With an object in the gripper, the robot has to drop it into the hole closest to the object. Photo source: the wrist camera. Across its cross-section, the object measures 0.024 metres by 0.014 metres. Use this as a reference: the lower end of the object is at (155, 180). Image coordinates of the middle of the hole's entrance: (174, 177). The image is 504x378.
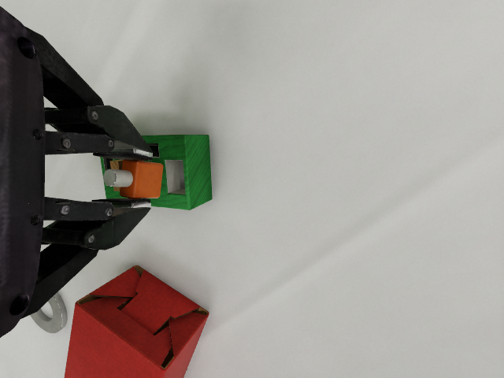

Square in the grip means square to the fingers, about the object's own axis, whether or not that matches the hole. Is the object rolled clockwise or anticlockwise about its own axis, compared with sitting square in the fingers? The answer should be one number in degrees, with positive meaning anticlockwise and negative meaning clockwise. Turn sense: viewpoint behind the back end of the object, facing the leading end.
-6

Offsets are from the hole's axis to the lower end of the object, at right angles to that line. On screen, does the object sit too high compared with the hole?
Yes

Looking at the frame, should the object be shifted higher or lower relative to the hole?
Lower

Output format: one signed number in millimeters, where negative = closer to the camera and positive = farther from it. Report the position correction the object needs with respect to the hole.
-3.6

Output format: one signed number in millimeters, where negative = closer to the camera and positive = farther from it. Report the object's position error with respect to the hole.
3.6

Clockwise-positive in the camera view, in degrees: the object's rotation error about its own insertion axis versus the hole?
5°

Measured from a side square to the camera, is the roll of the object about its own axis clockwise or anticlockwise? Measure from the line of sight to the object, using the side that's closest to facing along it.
clockwise

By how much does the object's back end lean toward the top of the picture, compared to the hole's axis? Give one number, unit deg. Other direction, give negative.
+12
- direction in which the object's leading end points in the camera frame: [0.36, 0.00, 0.93]
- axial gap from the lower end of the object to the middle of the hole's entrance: 15.8 mm
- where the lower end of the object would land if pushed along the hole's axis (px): (170, 176)
